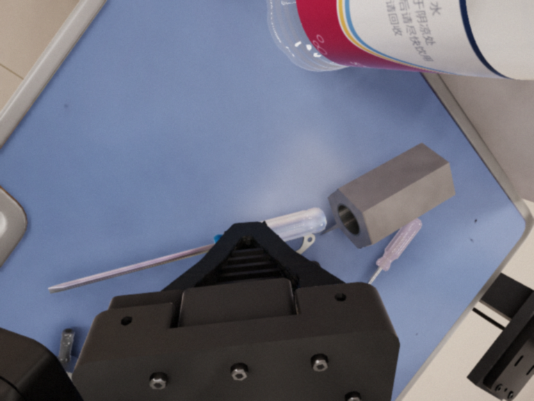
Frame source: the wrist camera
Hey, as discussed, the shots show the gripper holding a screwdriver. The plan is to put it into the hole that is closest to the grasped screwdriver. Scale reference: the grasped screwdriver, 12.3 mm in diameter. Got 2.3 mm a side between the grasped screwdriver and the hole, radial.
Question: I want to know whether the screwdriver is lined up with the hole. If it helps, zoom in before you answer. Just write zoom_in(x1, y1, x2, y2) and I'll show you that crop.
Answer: zoom_in(250, 140, 390, 280)
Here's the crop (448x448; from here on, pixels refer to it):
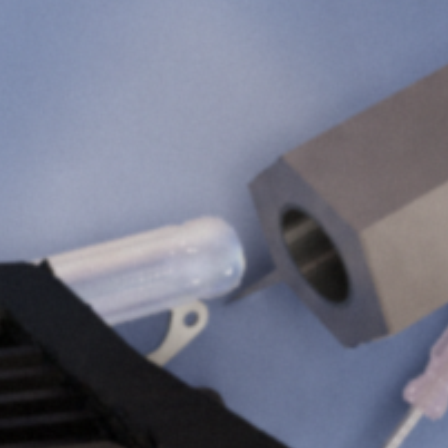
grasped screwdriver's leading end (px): (237, 249)
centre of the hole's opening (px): (314, 256)
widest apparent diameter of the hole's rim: 107 px
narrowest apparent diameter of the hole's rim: 41 px
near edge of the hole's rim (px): (334, 246)
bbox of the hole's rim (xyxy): [282, 209, 348, 302]
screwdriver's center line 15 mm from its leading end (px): (147, 273)
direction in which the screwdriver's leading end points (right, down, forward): [0.95, -0.23, 0.22]
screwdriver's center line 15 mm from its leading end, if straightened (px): (156, 295)
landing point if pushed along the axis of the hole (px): (303, 211)
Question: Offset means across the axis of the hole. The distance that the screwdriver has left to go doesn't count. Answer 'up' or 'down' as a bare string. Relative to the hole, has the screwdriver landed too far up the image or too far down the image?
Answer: up
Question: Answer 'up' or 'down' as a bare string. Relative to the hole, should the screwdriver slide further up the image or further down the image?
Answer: down
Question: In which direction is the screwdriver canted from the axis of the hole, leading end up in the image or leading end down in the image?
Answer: down
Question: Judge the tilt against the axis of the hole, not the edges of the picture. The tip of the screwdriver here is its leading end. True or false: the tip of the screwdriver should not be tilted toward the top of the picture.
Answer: False
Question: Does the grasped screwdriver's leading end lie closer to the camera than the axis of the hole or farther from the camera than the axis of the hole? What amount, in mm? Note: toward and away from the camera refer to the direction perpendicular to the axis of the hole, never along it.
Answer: 5.3 mm closer
